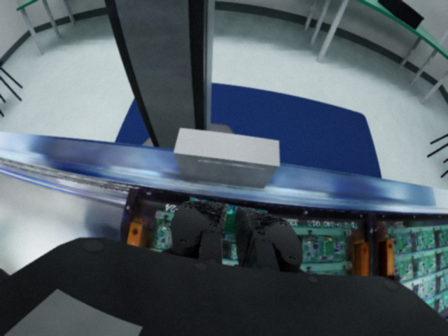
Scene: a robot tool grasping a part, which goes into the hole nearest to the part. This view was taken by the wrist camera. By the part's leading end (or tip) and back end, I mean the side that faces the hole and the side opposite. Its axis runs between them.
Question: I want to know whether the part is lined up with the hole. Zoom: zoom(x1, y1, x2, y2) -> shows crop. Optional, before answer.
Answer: zoom(160, 130, 330, 300)
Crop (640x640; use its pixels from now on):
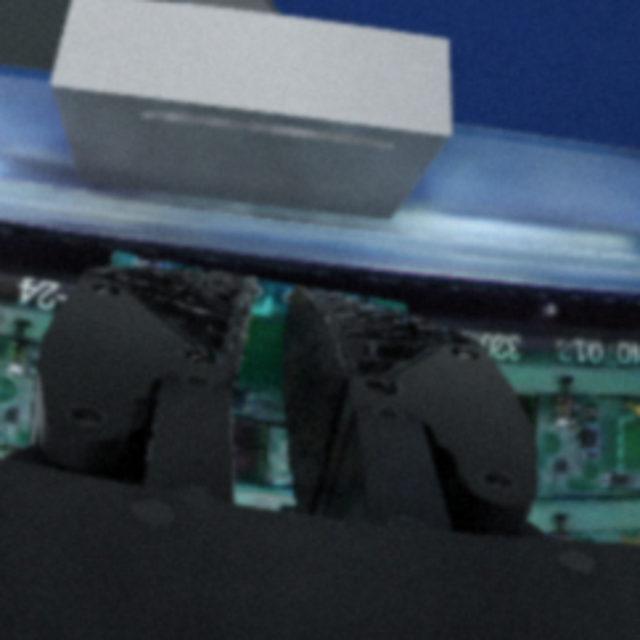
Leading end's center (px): (260, 279)
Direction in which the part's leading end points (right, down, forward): [0.17, -0.88, 0.45]

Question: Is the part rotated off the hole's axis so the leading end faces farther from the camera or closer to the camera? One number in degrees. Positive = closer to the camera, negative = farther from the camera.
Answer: -1
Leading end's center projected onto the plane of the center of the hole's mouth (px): (278, 102)
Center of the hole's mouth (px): (269, 128)
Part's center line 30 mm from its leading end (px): (237, 411)

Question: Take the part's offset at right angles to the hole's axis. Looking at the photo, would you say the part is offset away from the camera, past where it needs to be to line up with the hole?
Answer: No
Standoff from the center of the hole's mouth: 45 mm

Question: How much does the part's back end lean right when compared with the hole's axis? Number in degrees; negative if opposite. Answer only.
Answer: -4

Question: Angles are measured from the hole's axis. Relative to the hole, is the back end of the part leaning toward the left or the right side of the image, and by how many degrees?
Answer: Toward the left side, 4 degrees
